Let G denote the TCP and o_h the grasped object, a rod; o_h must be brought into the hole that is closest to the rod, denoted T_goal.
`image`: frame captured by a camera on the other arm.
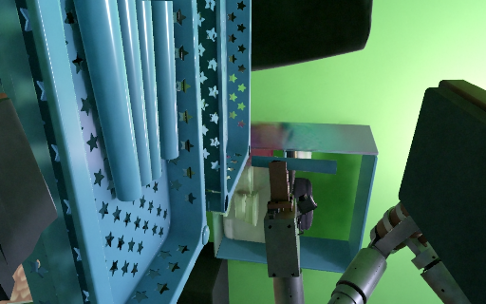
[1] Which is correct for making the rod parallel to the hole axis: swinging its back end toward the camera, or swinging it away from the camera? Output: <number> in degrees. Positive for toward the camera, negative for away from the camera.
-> 1
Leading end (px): [251, 161]
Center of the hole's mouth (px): [249, 150]
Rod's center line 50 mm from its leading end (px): [282, 163]
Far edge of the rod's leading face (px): [252, 160]
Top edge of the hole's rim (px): [249, 144]
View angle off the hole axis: 82°
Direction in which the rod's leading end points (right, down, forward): [-0.99, -0.07, 0.15]
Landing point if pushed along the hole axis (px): [248, 160]
